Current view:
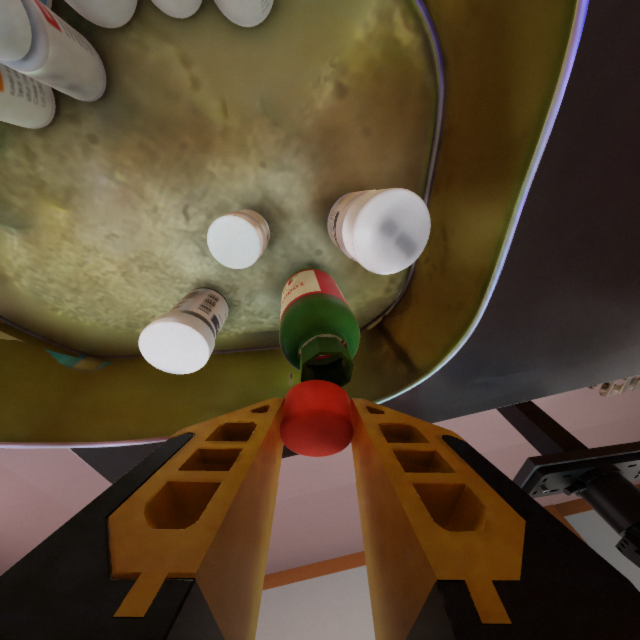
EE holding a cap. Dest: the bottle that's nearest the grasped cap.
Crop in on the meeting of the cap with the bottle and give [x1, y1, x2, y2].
[240, 330, 380, 470]
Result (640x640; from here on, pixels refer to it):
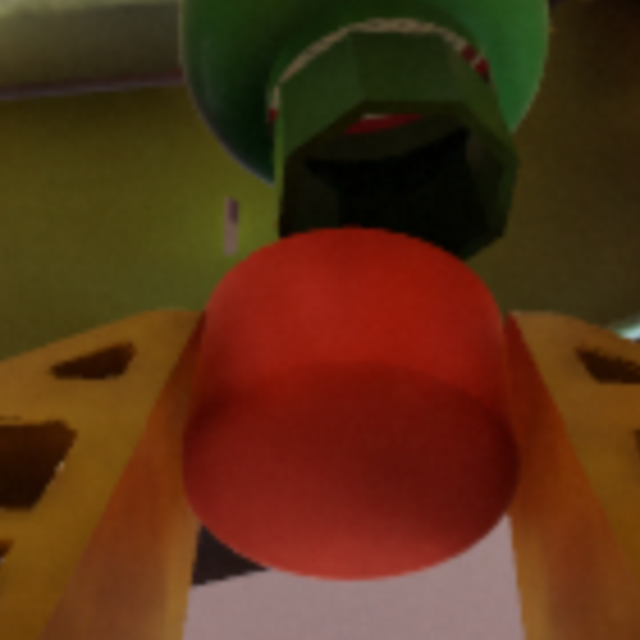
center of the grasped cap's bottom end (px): (351, 336)
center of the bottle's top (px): (397, 198)
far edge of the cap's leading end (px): (371, 434)
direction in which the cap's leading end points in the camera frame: [0.00, -0.48, 0.88]
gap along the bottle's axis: 2.6 mm
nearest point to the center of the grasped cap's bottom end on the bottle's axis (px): (401, 219)
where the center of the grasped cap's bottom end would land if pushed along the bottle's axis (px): (348, 314)
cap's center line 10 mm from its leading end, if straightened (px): (365, 431)
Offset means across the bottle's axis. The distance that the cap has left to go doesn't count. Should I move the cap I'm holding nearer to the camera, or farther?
I should move it nearer.
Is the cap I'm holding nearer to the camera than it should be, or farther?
It's farther than it should be.
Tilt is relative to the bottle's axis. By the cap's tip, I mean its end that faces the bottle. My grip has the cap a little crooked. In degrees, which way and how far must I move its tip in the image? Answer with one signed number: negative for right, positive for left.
7°
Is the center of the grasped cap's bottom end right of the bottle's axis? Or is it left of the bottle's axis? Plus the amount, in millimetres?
left, 6.1 mm
